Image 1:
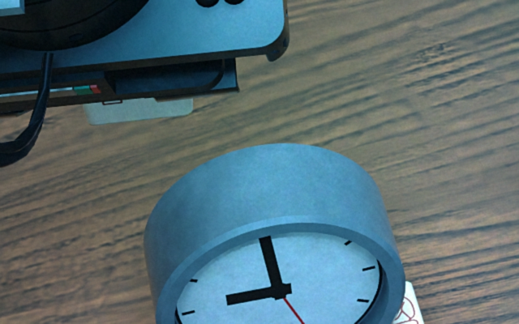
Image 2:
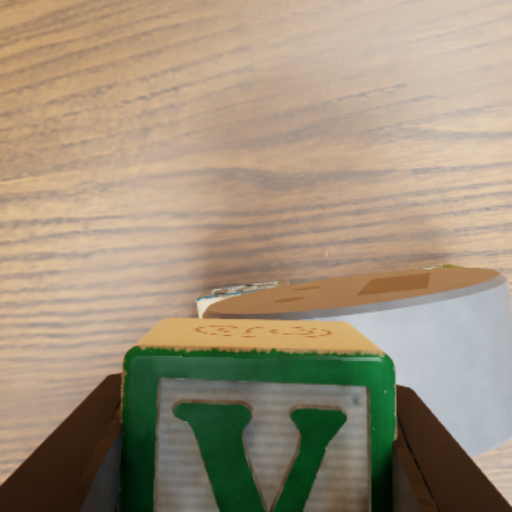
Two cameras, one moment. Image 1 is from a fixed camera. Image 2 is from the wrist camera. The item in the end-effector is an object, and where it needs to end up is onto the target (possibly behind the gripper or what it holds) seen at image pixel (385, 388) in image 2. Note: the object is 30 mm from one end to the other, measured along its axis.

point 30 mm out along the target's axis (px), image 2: (418, 431)
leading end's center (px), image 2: (255, 422)
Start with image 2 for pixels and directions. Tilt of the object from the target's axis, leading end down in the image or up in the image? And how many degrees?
1° down
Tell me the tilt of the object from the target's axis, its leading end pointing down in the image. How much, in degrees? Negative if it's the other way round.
+1
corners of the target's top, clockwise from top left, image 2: (329, 312), (414, 301), (443, 467), (355, 478)
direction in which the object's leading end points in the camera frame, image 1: [0.14, 0.70, 0.70]
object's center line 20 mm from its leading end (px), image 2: (256, 465)
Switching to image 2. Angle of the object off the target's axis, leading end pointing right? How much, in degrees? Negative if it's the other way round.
-1
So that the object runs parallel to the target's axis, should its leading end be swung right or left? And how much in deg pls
1° right
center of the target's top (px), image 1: (254, 183)
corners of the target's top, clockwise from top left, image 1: (217, 151), (274, 138), (293, 215), (234, 229)
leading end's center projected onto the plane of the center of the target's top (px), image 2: (256, 367)
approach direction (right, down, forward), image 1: [0.15, 0.69, 0.71]
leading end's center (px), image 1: (141, 85)
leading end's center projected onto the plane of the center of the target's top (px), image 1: (167, 184)
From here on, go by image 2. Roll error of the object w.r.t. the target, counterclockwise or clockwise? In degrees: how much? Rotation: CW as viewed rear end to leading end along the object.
9° clockwise
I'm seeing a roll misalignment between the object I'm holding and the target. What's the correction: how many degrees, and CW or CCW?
9° CCW
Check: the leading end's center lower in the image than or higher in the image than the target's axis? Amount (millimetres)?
3.7 mm higher
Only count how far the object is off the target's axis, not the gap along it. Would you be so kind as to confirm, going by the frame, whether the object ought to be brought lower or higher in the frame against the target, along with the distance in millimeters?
Lower, 3.7 mm
